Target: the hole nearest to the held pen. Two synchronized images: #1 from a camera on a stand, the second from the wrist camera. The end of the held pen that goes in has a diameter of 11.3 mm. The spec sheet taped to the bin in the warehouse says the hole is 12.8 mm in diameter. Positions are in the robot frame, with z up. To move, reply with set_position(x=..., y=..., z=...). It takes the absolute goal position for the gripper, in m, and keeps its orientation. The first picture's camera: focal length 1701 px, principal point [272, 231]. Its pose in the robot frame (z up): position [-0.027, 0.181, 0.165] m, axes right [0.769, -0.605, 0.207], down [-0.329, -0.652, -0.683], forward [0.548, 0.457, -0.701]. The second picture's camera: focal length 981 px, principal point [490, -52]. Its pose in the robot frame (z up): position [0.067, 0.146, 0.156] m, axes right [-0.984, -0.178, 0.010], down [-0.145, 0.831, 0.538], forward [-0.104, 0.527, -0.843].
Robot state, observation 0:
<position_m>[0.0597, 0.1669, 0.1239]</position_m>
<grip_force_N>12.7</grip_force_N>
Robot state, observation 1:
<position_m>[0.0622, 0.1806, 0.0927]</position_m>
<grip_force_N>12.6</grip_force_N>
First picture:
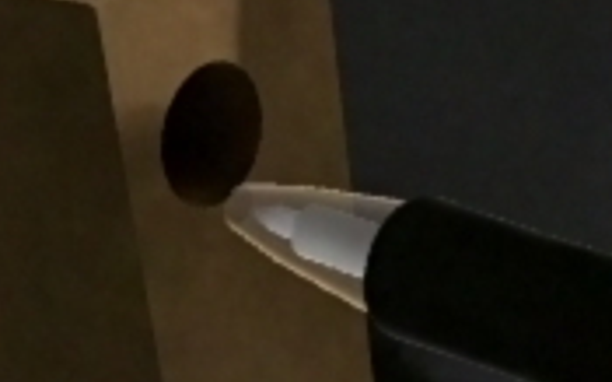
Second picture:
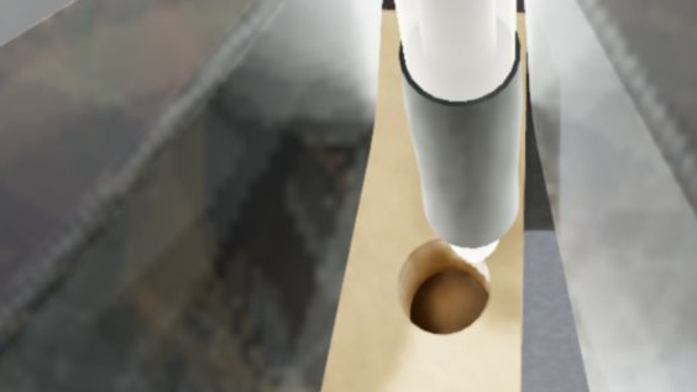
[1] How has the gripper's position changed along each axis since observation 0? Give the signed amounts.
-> [0.0025, 0.0137, -0.0312]
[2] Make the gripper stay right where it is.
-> set_position(x=0.0622, y=0.1806, z=0.0927)
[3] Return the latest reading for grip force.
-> 12.6 N
